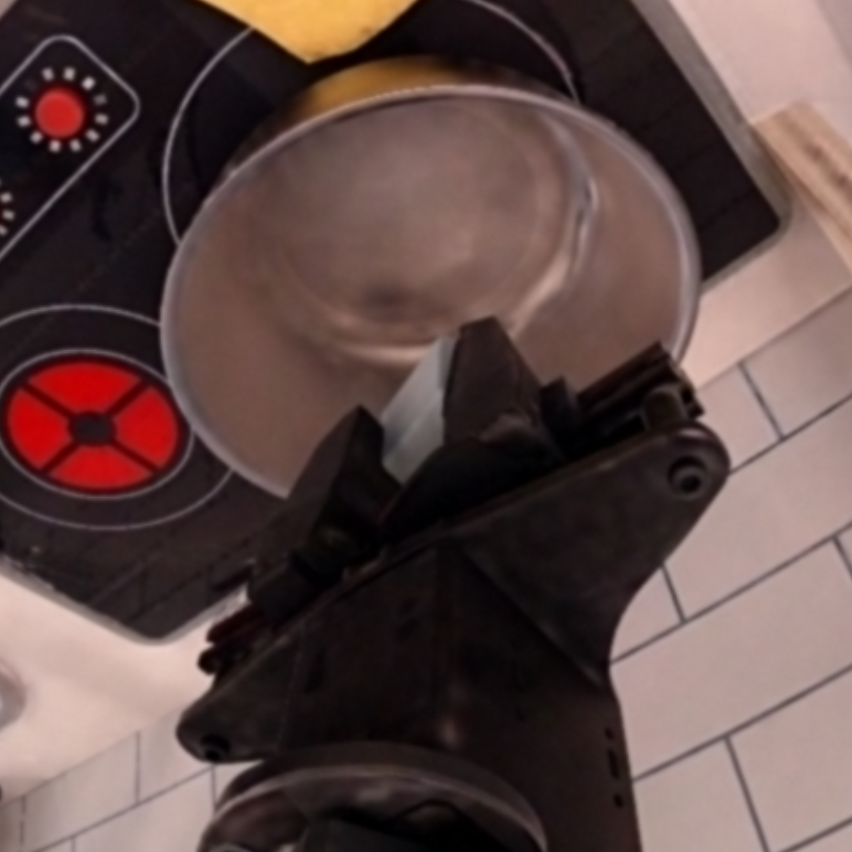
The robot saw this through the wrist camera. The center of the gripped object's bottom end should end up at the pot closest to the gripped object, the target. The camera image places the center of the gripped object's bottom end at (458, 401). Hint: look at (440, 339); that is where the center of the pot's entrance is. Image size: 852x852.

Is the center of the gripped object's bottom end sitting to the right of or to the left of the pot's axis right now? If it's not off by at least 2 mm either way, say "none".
none
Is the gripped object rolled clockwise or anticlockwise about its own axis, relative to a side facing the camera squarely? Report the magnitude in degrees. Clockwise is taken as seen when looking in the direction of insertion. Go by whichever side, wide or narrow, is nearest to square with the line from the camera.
Clockwise, 35 degrees
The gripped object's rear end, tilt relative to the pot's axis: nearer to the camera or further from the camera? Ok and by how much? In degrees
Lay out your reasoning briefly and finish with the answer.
Leading end at (458, 401)
10 mm back along its center line: (458, 425)
If it were straight, that would be at (466, 434)
The difference has a component of 8.6 px nearer to the camera
At about 3.38 px/mm, that's 8.6 / 3.38 = 2.5 mm
Its rear end leans asin(2.5 / 10) = 14° that way, so its leading end points further from the camera
Answer: Nearer, 14 degrees
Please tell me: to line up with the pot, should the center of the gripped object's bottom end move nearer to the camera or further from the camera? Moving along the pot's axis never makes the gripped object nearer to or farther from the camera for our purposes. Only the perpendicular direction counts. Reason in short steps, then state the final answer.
Leading end at (458, 401), pot at (440, 339)
Gap along the axis ≈ 9.7 mm
Pushed straight in, it lands at (450, 371)
Its miss has a component of 33.9 px further from the camera
Scale that way ≈ 3.44 px/mm
Offset = 33.9 / 3.44 = 9.9 mm
Answer: Nearer
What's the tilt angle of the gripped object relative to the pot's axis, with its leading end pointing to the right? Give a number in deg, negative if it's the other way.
7
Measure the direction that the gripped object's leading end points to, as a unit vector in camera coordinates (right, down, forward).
[0.01, -0.48, 0.88]
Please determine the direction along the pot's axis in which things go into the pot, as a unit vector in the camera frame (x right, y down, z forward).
[-0.16, -0.66, 0.74]
